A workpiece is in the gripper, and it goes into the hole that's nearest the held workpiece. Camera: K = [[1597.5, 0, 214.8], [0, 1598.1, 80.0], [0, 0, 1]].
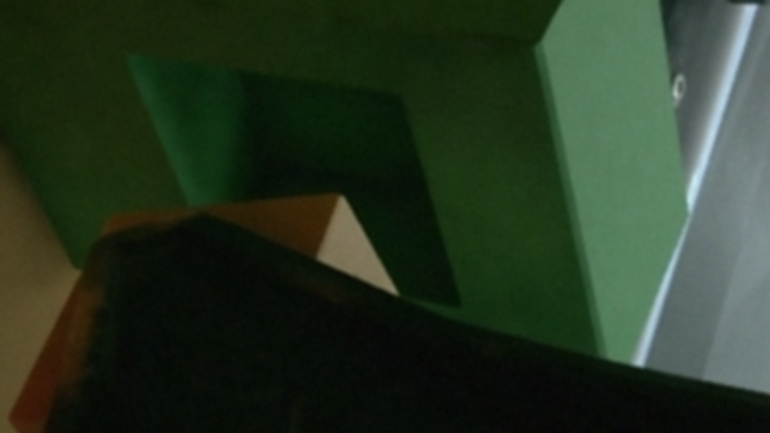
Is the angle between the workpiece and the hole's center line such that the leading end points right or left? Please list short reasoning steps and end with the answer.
Leading end at (276, 291)
10 mm back along its center line: (249, 359)
If it were straight, that would be at (237, 357)
The difference has a component of 11.5 px right
At about 9.0 px/mm, that's 11.5 / 9.0 = 1.3 mm
Its rear end leans asin(1.3 / 10) = 7° that way, so its leading end points left
Answer: Left
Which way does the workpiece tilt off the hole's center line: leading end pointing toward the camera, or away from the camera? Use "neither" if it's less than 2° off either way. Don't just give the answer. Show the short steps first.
If it were straight, the workpiece would be seen about 60° from end-on
It's seen about 54° from end-on
Its rear end leans 60 - 54 = 6° toward the camera, so its leading end points away from the camera
Answer: Away
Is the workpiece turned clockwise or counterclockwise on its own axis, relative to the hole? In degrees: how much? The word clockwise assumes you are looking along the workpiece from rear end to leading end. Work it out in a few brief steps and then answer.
Across its leading end, its midline runs from (166, 297) to (396, 284)
Matched to the hole, that would run from (158, 282) to (403, 300)
So it's rolled about 10° counterclockwise
Answer: Counterclockwise, 10°
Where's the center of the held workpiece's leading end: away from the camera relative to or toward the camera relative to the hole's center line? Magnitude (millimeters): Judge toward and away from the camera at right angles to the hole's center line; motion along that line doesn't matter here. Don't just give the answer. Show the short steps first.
Leading end at (276, 291), hole at (294, 182)
Gap along the axis ≈ 12.5 mm
Pushed straight in, it lands at (322, 213)
Its miss has a component of 11.6 px away from the camera
Scale that way ≈ 4.62 px/mm
Offset = 11.6 / 4.62 = 2.5 mm
Answer: Away, 2.5 mm
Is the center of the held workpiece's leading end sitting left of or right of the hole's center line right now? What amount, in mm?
Right, 4.7 mm
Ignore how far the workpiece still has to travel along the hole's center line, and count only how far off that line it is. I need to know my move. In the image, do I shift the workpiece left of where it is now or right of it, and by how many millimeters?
Left of it, 4.7 mm
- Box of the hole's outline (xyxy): [123, 53, 463, 309]
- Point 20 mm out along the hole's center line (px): (216, 309)
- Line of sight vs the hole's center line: 56°
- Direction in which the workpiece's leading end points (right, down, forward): [0.32, -0.67, 0.67]
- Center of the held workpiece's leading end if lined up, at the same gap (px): (247, 260)
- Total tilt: 10°
